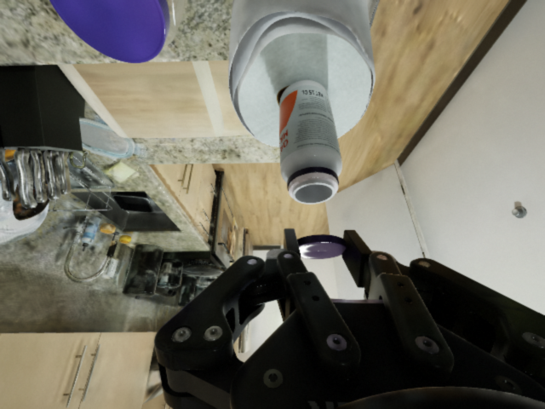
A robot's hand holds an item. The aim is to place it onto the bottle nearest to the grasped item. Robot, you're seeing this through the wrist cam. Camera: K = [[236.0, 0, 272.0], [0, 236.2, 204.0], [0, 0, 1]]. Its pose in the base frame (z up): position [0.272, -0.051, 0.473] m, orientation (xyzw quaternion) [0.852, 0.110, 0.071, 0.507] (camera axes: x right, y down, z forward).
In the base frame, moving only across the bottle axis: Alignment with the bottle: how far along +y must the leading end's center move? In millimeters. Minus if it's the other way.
7.3
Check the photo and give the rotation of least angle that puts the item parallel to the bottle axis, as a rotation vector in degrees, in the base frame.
[1, 2, 0]
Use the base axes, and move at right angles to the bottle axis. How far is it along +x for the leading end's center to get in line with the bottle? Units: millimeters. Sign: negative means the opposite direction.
-3.5
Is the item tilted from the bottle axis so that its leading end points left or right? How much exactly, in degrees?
1° right
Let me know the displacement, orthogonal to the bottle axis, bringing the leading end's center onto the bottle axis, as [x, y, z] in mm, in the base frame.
[-3.5, 7.3, 0.0]
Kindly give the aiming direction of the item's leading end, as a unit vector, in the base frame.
[0.03, -0.01, -1.00]
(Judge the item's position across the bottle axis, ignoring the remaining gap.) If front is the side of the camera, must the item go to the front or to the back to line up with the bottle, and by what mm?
To the front, 8.1 mm.
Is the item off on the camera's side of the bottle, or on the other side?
the other side
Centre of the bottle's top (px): (313, 194)
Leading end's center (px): (318, 244)
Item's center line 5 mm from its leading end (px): (319, 251)
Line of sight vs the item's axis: 70°
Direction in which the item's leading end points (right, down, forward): [0.02, -0.87, 0.50]
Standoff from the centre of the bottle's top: 36.7 mm
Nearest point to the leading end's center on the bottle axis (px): (318, 240)
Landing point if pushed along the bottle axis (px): (313, 199)
